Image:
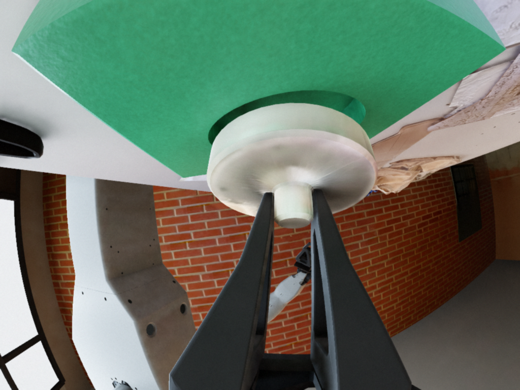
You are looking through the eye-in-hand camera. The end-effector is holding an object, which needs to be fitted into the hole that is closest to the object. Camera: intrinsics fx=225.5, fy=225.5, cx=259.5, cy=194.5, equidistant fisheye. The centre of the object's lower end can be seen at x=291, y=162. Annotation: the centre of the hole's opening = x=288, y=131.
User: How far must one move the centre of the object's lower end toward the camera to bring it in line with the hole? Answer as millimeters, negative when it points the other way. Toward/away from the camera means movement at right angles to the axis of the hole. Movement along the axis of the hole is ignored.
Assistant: -0.3

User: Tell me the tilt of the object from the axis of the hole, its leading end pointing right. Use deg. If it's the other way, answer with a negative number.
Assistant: 6

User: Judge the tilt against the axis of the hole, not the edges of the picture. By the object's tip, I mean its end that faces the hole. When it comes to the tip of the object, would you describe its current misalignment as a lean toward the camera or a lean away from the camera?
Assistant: Away

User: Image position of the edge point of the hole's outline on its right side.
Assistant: x=363, y=120

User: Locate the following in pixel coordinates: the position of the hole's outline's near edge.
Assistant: x=280, y=93

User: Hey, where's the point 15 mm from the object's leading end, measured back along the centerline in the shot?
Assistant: x=293, y=193

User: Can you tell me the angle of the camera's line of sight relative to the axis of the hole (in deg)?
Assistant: 70°

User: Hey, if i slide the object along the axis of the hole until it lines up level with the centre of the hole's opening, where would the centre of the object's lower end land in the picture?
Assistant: x=285, y=131

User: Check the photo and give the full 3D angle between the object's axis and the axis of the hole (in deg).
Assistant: 24°
